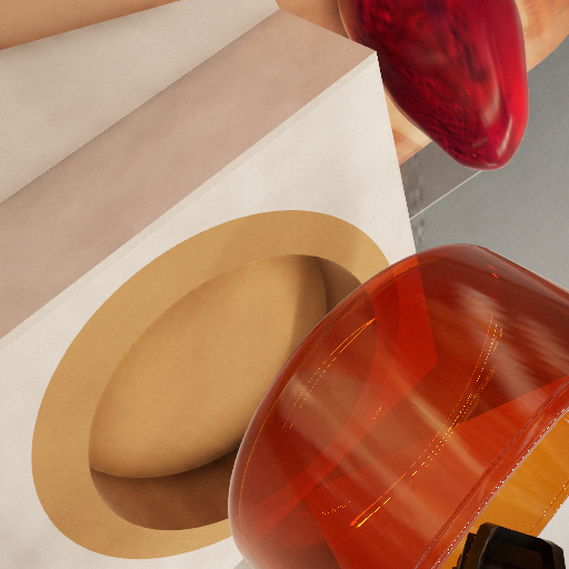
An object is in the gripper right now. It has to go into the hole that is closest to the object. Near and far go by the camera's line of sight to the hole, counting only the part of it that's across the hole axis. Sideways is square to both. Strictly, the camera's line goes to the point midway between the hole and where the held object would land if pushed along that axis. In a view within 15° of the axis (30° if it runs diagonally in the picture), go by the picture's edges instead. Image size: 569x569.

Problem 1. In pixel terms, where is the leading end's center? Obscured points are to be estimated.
(381, 412)

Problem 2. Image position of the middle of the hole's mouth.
(261, 405)

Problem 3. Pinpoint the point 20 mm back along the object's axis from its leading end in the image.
(451, 468)

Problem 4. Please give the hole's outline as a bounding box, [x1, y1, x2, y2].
[88, 254, 376, 530]

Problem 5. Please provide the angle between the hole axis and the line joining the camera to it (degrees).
53

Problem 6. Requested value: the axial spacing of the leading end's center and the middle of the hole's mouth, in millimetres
33

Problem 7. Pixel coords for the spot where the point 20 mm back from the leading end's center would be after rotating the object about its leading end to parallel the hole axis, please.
(451, 468)

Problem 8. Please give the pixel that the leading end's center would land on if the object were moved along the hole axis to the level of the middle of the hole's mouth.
(285, 334)

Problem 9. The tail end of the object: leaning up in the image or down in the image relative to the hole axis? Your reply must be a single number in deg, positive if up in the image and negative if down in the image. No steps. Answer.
0

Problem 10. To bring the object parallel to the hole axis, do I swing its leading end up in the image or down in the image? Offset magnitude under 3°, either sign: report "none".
none

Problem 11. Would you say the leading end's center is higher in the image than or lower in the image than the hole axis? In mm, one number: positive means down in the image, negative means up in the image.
-17

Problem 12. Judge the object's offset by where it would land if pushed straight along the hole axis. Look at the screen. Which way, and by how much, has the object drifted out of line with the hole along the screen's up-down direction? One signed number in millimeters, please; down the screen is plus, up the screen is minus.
-17 mm

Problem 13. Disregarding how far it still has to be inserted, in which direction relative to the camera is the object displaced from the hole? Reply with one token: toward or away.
toward

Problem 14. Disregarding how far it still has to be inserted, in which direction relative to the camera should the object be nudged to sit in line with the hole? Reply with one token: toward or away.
away
